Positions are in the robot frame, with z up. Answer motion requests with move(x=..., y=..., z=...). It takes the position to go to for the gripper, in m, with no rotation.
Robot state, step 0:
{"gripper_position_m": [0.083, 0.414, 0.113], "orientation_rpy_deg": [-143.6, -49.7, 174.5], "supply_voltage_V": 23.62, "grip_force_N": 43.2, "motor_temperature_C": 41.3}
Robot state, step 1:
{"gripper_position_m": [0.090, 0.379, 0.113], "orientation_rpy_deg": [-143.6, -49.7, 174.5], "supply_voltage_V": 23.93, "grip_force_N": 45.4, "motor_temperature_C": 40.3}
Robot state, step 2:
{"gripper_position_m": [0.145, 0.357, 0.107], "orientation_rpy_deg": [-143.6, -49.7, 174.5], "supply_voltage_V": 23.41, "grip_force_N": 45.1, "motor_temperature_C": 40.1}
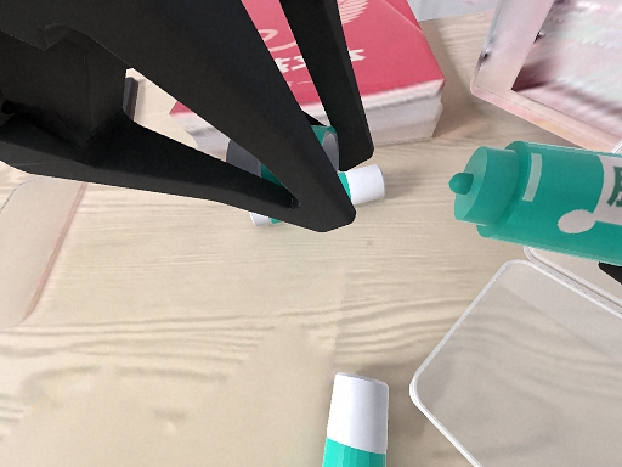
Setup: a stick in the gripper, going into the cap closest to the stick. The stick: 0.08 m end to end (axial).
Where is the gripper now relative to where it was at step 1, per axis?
[0.055, -0.022, -0.006]
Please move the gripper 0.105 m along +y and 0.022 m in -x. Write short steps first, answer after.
Now at [0.145, 0.357, 0.107]
Move by [-0.022, 0.105, 0.000]
x: 0.145 - 0.022 = 0.123
y: 0.357 + 0.105 = 0.462
z: 0.107 + 0.000 = 0.107
Answer: move(x=0.123, y=0.462, z=0.107)
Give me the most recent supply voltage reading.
23.41 V
